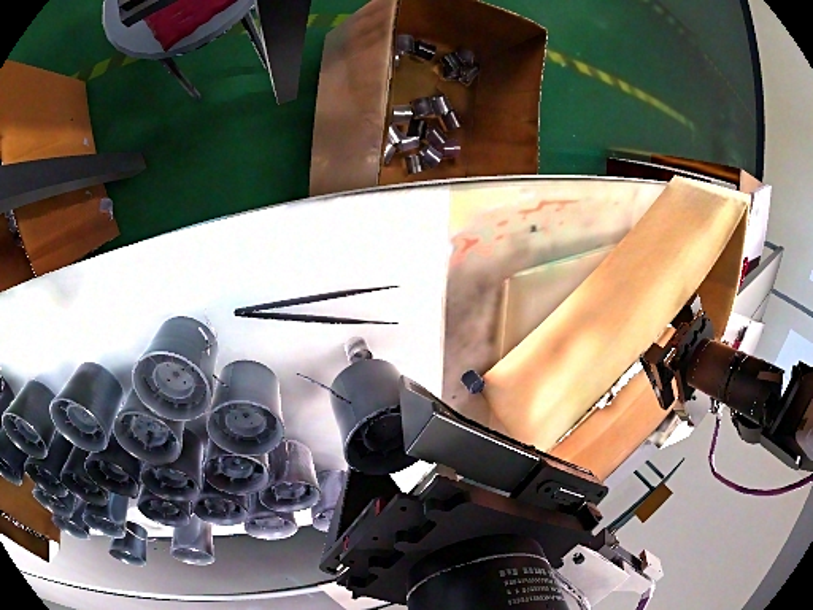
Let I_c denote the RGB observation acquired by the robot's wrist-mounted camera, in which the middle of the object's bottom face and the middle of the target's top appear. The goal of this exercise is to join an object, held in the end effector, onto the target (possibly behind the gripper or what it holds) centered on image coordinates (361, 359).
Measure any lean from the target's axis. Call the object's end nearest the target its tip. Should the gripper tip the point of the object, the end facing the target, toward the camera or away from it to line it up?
Toward the camera
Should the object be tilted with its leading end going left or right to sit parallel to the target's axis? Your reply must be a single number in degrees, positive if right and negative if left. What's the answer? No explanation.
4
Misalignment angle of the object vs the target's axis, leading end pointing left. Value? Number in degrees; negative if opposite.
4
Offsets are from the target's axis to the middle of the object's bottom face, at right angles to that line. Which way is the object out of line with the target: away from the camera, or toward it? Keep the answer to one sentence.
It is out of line away from the camera.
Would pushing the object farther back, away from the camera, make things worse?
Yes
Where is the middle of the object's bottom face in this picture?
(367, 391)
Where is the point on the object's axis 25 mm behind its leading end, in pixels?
(379, 415)
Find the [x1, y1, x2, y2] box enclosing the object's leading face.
[329, 358, 403, 421]
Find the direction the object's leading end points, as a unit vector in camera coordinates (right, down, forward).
[-0.38, -0.36, 0.85]
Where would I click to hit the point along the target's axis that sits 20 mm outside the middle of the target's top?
(367, 375)
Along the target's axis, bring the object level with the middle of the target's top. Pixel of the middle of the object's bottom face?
(356, 364)
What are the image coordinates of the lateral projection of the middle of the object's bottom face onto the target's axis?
(372, 386)
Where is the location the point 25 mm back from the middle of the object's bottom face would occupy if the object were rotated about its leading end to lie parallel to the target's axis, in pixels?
(377, 417)
